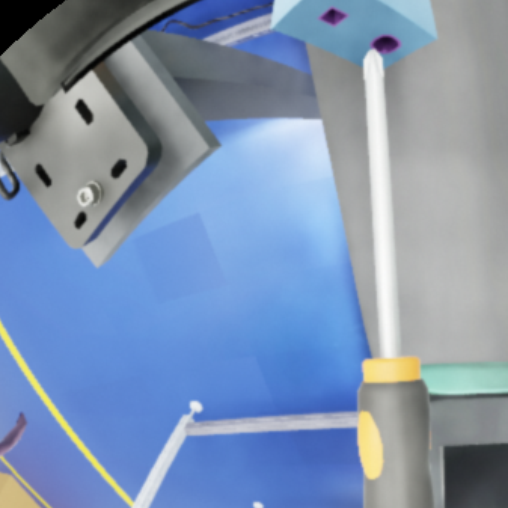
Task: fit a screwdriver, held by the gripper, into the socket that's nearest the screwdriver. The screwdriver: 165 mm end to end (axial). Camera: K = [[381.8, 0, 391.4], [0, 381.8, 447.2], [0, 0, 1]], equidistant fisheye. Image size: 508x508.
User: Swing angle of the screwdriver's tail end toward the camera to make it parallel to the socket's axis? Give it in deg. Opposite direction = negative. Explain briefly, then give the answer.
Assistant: If it were straight, the screwdriver would be seen about 44° from end-on
It's seen about 45° from end-on
Its tail end leans 45 - 44 = 1° away from the camera, so its leading end points toward the camera
Answer: 1
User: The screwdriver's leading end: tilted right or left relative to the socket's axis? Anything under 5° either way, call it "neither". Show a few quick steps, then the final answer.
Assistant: Leading end at [372, 50]
50 mm back along its center line: [382, 218]
If it were straight, that would be at [384, 216]
The difference has a component of 2.1 px left
At about 4.94 px/mm, that's 2.1 / 4.94 = 0.4 mm
Its tail end leans asin(0.4 / 50) = 0° that way
Answer: neither
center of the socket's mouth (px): [385, 44]
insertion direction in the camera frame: [-0.06, -0.97, -0.23]
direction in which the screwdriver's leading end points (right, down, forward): [-0.06, -0.97, -0.25]
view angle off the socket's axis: 43°
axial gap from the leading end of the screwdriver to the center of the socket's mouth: 2.1 mm
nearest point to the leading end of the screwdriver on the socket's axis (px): [386, 49]
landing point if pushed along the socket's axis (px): [372, 46]
